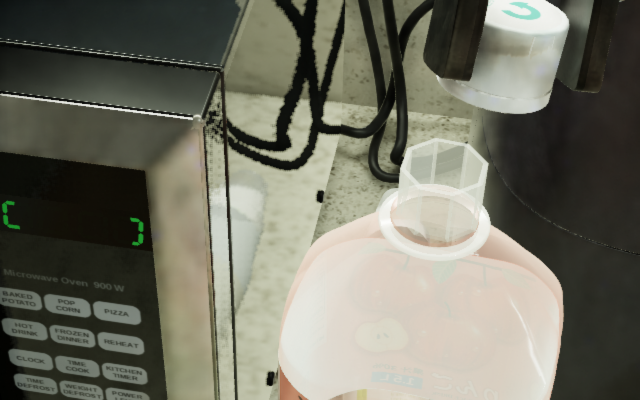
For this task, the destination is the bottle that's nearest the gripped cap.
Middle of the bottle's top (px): [444, 166]
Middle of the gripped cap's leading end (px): [492, 87]
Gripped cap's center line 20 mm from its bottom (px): [511, 19]
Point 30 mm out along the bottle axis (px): [455, 80]
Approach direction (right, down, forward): [-0.02, 0.74, 0.67]
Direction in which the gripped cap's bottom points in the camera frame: [-0.17, 0.84, 0.52]
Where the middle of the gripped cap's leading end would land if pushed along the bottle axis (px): [481, 160]
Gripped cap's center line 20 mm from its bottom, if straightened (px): [501, 25]
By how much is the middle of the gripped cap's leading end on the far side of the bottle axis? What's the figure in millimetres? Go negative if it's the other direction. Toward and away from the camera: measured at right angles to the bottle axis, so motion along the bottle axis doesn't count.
+4.4
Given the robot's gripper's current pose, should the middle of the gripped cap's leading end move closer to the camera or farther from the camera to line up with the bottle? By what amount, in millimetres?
Closer, 4.4 mm
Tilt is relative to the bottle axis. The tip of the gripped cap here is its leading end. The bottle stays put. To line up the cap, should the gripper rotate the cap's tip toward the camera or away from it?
Rotate the tip 12° away from the camera.
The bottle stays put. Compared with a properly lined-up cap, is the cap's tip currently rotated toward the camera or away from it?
The tip is rotated 12° toward the camera.
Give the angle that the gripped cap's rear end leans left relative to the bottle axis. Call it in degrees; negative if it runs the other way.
-7
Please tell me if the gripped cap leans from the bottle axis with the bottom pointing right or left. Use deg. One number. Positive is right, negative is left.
-7
